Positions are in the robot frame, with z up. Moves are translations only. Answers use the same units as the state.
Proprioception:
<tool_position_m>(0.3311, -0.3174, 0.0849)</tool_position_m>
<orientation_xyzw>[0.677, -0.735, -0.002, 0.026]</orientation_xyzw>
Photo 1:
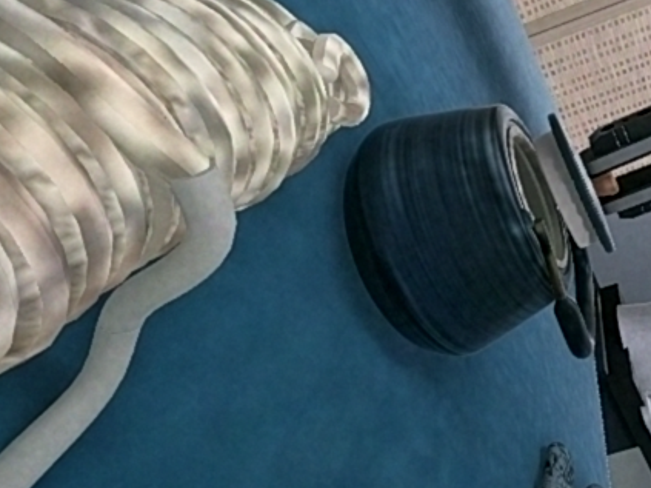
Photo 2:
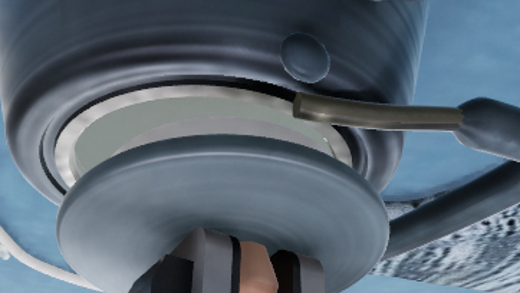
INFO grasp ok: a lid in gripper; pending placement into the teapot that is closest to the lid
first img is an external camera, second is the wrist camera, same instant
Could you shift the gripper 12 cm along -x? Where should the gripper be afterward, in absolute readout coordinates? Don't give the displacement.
(0.2111, -0.3174, 0.0849)
